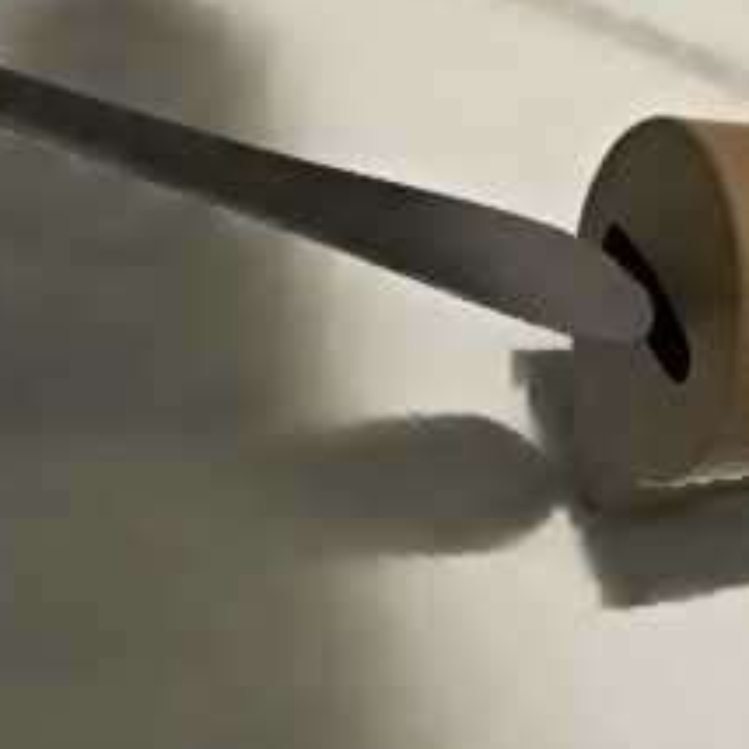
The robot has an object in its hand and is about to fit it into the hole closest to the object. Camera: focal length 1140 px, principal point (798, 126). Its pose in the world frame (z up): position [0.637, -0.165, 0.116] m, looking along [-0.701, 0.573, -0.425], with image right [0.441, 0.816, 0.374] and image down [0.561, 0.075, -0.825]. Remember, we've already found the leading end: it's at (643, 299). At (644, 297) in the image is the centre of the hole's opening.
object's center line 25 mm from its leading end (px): (468, 248)
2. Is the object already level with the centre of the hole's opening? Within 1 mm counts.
yes
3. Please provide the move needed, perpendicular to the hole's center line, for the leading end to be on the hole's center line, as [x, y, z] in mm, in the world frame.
[-0.4, 0.0, -0.1]
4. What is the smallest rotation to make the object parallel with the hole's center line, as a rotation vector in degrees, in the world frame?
[18, 0, -1]
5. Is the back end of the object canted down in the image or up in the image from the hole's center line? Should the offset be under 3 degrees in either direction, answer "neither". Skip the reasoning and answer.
up
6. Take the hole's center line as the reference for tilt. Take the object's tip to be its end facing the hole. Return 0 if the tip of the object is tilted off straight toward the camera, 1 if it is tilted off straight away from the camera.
1
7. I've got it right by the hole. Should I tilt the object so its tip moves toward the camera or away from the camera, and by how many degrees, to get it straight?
Tip toward the camera, 12.8°
